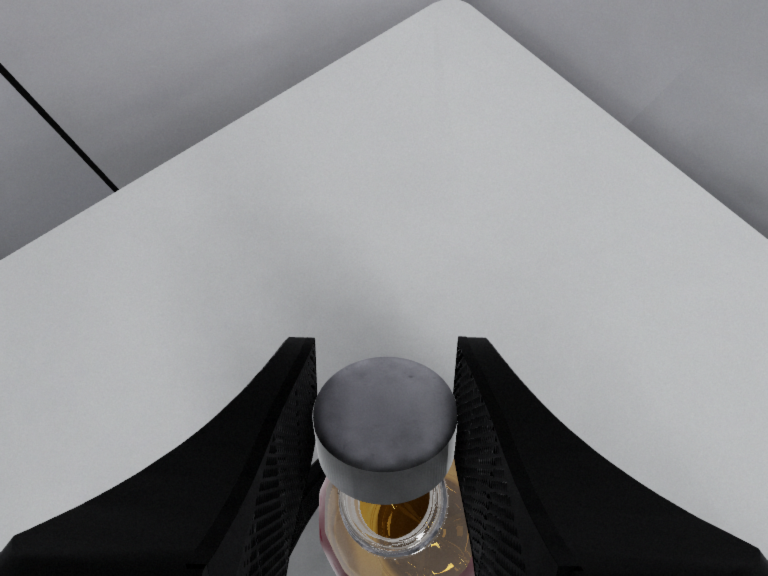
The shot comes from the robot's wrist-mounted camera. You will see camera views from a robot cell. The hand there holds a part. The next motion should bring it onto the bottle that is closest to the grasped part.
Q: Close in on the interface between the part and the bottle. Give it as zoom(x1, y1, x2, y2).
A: zoom(250, 300, 520, 570)
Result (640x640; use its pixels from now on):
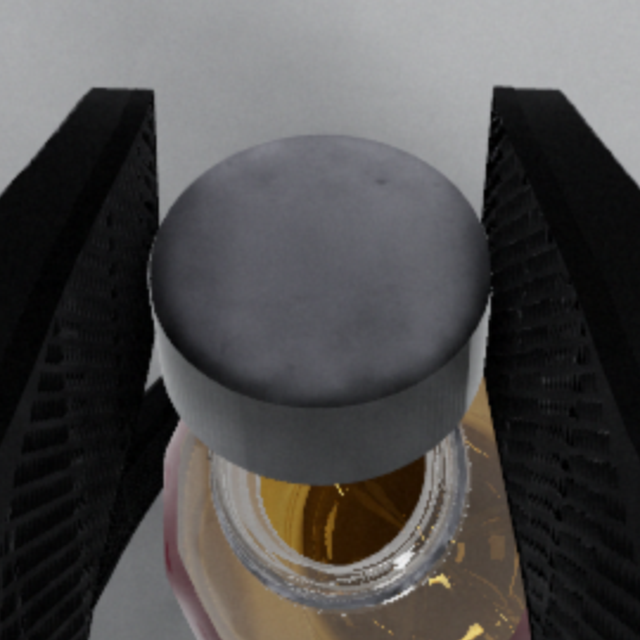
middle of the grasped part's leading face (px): (322, 339)
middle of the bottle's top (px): (325, 452)
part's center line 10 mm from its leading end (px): (320, 268)
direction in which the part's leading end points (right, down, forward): [0.02, 0.79, 0.61]
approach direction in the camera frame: [0.12, 0.43, 0.89]
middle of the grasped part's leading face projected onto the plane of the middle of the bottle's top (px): (350, 380)
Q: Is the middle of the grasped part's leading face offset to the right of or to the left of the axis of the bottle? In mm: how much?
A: right, 3 mm
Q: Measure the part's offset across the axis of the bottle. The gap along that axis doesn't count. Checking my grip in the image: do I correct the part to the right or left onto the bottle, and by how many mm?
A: Left, 3 mm
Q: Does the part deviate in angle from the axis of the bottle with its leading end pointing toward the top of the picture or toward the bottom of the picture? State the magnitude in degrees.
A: down, 27 degrees
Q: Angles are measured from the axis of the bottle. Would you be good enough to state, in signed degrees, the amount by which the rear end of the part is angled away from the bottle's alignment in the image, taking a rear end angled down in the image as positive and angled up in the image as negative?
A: -27°
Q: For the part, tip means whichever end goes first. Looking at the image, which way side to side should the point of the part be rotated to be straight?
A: Right
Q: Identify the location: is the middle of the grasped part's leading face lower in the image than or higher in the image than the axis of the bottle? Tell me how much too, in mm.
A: higher, 7 mm
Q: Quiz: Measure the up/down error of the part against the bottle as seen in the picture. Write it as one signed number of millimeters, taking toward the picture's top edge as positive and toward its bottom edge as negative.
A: +7 mm
